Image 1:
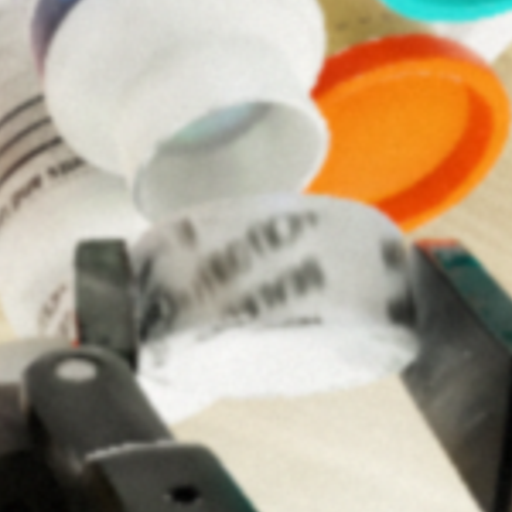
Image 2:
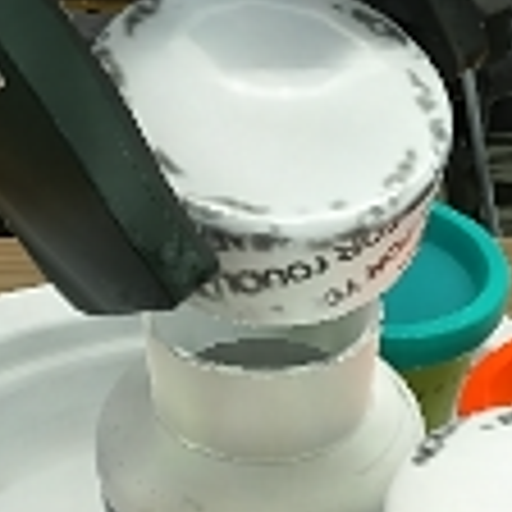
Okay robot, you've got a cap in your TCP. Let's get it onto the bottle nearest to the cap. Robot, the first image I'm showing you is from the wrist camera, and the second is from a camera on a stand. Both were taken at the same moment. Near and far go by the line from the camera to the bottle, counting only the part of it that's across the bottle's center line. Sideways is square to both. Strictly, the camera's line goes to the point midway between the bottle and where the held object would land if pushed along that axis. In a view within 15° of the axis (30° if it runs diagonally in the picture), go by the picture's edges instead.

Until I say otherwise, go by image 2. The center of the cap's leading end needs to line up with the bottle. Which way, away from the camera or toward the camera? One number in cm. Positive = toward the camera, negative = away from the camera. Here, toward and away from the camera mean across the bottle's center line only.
-0.01
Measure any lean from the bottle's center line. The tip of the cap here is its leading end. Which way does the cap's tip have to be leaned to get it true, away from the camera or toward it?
Toward
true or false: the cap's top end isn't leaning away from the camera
true
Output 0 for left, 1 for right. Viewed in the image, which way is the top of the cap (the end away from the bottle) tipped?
1
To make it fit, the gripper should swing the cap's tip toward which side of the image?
Right
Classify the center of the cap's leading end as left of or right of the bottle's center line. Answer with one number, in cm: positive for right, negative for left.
0.02
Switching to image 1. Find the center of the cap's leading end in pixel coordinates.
(262, 243)
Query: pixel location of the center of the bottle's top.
(230, 169)
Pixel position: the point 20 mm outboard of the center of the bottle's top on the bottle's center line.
(277, 274)
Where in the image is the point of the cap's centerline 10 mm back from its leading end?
(269, 310)
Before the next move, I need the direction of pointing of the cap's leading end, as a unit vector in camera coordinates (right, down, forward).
[0.00, -0.91, 0.42]
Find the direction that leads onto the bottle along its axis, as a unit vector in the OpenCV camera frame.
[-0.21, -0.73, 0.65]
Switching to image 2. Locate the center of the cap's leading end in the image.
(263, 202)
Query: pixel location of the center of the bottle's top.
(262, 302)
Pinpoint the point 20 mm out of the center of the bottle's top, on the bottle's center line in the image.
(261, 157)
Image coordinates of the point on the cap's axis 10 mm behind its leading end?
(269, 142)
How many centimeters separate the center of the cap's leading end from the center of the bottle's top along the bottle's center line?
1.42 cm
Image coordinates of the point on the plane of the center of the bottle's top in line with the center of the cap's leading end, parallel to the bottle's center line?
(264, 303)
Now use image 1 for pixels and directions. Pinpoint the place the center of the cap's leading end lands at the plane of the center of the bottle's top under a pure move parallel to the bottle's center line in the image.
(230, 170)
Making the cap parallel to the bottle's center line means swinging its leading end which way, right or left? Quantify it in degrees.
left, 17 deg
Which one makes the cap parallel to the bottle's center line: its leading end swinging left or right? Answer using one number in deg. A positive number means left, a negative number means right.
17
